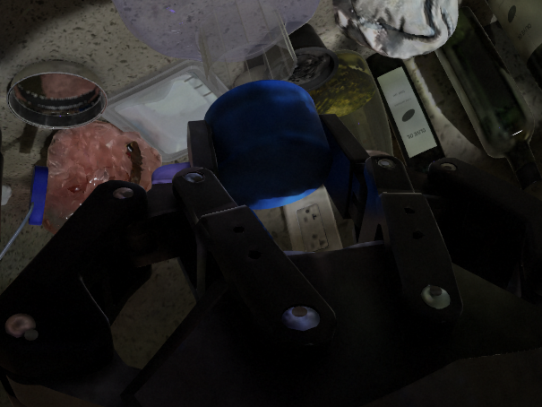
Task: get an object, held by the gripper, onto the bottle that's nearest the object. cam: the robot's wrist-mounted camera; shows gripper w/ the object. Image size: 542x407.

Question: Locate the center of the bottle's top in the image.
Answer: [252, 71]

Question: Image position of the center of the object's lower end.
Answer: [258, 118]

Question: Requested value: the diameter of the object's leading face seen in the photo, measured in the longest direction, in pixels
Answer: 113 px

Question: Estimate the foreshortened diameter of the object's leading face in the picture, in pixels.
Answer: 72 px

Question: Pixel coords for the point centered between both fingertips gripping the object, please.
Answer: [261, 140]

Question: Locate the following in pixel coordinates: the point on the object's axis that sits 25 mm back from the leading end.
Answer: [272, 175]

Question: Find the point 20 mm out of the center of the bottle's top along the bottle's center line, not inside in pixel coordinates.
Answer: [264, 115]

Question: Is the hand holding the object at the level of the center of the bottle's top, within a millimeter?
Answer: No

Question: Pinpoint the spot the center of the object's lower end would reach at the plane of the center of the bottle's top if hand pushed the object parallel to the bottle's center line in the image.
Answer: [246, 73]

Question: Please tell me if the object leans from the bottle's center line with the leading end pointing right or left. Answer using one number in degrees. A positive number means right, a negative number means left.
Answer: 1

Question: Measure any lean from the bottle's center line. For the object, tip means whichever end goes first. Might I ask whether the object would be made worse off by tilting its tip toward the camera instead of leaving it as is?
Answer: No

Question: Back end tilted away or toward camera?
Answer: toward

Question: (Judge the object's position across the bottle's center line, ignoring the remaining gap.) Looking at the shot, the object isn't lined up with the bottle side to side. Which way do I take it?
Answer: Right
